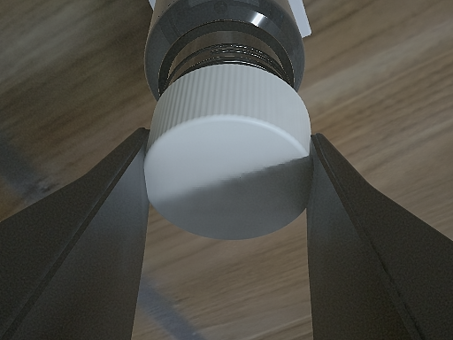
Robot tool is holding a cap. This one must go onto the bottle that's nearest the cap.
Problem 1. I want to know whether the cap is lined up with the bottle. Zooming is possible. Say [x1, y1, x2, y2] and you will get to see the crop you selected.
[110, 10, 350, 250]
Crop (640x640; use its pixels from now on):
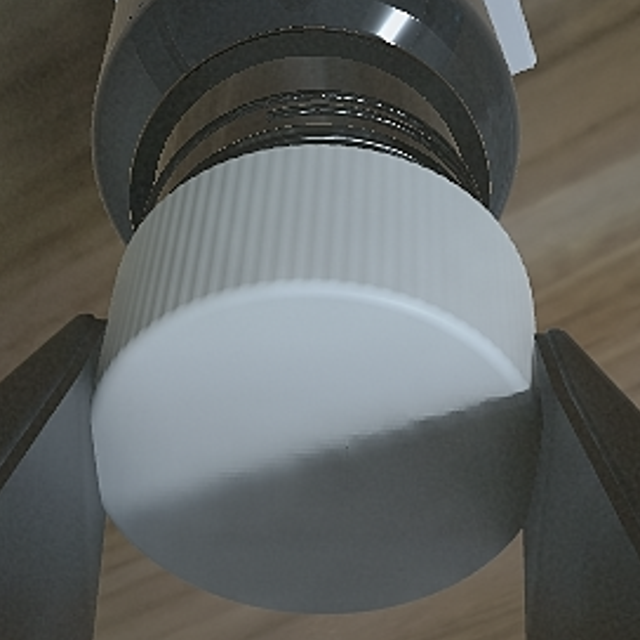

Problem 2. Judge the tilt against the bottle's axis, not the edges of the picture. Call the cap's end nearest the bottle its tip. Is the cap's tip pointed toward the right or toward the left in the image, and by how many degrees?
Toward the right, 5°

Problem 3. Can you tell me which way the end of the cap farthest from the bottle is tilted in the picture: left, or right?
Left

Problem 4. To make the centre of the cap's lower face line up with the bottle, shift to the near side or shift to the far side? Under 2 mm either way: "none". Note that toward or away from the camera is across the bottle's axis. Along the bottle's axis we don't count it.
none

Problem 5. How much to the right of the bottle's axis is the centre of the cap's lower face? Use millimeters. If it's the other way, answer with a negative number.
0.3

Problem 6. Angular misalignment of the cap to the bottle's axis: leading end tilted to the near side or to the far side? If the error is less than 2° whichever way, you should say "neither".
near side

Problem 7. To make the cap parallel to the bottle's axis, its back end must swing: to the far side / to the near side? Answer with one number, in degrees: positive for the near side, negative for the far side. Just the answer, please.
6
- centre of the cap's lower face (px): (322, 323)
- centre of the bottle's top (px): (316, 297)
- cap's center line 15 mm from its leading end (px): (315, 441)
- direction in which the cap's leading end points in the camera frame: [0.04, -0.69, 0.72]
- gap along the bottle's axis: 4.7 mm
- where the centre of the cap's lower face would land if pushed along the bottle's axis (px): (320, 296)
